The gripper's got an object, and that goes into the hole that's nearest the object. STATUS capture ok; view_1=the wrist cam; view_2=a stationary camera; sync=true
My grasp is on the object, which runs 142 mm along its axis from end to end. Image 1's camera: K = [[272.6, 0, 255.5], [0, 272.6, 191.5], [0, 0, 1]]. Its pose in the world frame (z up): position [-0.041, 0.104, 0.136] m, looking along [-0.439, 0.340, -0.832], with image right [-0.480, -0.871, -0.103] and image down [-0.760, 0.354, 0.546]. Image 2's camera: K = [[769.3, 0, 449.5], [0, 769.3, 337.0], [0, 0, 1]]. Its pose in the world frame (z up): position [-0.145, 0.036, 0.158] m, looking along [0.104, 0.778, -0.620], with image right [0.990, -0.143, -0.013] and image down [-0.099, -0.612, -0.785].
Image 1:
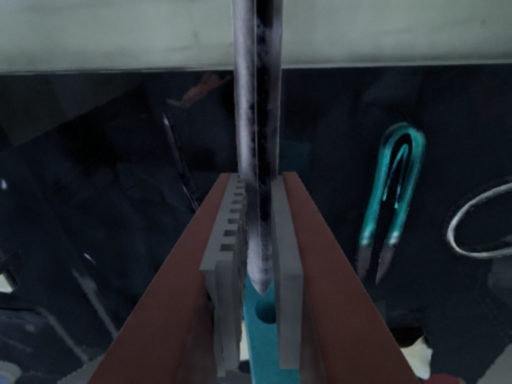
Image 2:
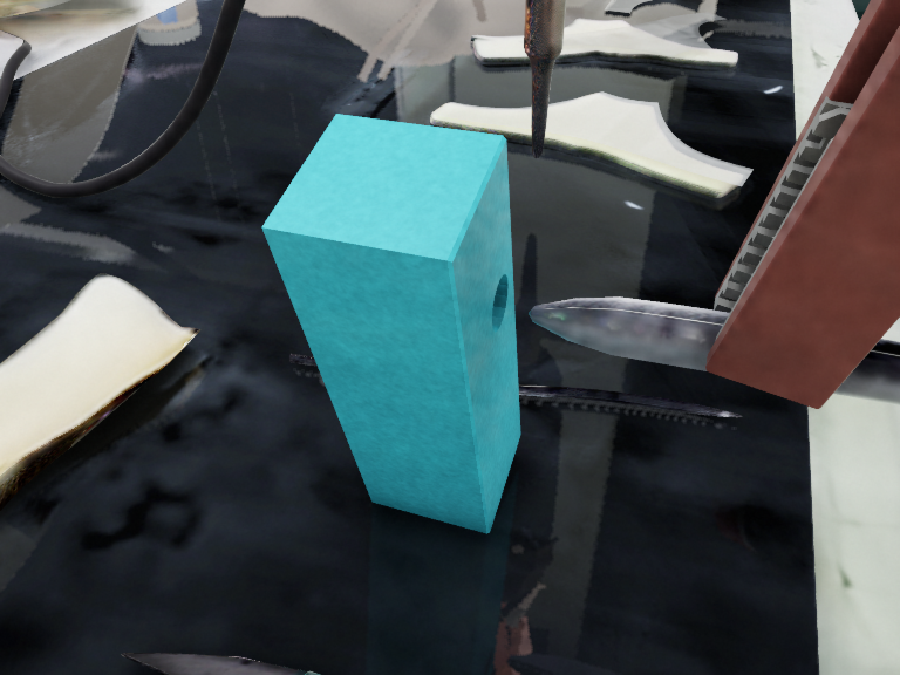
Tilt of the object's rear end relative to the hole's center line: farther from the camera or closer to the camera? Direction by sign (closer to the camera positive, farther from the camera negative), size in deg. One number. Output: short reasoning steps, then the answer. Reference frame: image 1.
If it were straight, the object would be seen about 36° from end-on
It's seen about 35° from end-on
Its rear end leans 36 - 35 = 1° closer to the camera, so its leading end points farther from the camera
Final answer: 1

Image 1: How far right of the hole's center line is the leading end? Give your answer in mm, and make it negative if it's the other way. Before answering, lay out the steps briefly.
Leading end at (263, 294), hole at (269, 309)
Gap along the axis ≈ 4.9 mm
Pushed straight in, it lands at (263, 302)
Its miss has a component of 6.1 px left
Scale that way ≈ 2.67 px/mm
Offset = 6.1 / 2.67 = 2.3 mm
Final answer: -2.3

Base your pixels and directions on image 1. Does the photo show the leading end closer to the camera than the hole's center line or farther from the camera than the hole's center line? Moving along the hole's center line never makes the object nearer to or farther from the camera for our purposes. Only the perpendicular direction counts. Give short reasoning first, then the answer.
Image 1: leading end at (263, 294), hole at (269, 309)
Image 2: leading end at (528, 312), hole at (500, 303)
Let g be the gap along the axis, d the offset away from image 1's camera, and s the offset to the right in image 1
s ≈ -2.3 mm
In image 1 it looks 5.1 mm out along the axis: 0.55 g + 0.83 d + 0.02 s = 5.1
In image 2 it looks 5.6 mm out along the axis: 0.98 g + 0.14 d - 0.16 s = 5.6
Solving: g = 4.9 mm, d = 2.9 mm
Final answer: farther

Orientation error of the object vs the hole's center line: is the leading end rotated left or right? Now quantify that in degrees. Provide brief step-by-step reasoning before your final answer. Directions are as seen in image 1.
Leading end at (263, 294)
50 mm back along its center line: (259, 178)
If it were straight, that would be at (261, 176)
The difference has a component of 2.3 px left
At about 3.73 px/mm, that's 2.3 / 3.73 = 0.6 mm
Its rear end leans asin(0.6 / 50) = 1° that way, so its leading end points right
Final answer: 1 degree right
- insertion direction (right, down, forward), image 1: [0.02, 0.84, 0.55]
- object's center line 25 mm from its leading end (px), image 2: (664, 335)
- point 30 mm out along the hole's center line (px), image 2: (665, 334)
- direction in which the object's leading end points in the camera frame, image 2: [-0.95, -0.17, 0.27]
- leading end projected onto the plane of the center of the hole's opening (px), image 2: (503, 308)
